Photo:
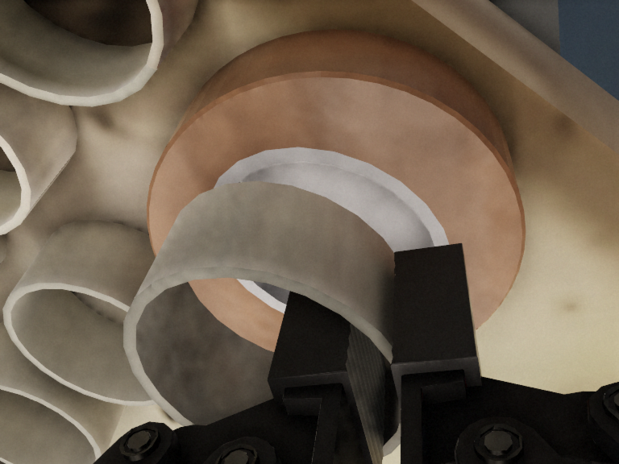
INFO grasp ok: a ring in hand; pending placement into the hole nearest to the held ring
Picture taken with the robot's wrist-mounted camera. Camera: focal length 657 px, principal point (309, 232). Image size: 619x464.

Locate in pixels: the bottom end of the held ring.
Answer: (291, 282)
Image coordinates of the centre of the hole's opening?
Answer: (330, 249)
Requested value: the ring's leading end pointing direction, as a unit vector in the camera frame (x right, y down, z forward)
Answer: [0.11, -0.54, 0.84]
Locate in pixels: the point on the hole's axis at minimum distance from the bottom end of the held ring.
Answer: (321, 313)
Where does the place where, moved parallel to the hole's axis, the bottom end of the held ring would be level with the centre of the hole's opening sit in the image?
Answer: (303, 220)
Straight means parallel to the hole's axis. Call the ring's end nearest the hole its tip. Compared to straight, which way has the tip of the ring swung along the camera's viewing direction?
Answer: Away from the camera
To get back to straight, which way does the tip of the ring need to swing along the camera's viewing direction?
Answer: Toward the camera
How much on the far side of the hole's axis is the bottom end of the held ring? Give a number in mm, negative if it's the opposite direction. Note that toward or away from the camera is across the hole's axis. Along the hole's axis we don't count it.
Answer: -4.7
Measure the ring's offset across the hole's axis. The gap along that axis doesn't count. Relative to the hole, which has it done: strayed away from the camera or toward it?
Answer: toward
